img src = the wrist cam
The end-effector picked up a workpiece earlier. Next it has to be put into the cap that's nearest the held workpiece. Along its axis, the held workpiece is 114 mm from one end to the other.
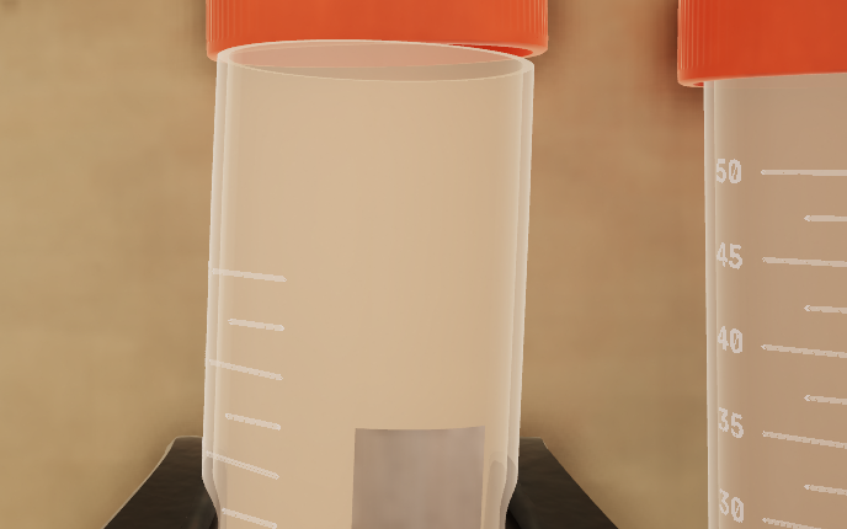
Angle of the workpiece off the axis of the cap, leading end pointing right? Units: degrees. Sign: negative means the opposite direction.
3
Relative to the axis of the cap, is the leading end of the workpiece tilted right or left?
Right
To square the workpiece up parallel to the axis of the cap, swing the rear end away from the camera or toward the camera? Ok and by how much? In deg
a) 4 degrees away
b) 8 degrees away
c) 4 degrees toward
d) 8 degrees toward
a
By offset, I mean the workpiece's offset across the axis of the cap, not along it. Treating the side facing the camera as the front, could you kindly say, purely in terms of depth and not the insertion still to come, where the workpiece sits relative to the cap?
In front of it
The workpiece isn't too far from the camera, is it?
No, it isn't.
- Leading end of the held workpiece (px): (374, 63)
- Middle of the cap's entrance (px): (375, 56)
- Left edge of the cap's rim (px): (221, 59)
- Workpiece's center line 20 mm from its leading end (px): (366, 273)
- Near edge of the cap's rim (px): (375, 43)
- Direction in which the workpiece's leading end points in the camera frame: [0.04, -1.00, 0.03]
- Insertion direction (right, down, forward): [-0.02, -1.00, -0.03]
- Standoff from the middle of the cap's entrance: 1.3 mm
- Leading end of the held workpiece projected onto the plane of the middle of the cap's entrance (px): (374, 49)
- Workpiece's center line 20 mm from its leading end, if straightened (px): (377, 273)
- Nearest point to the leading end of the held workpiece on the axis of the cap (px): (375, 69)
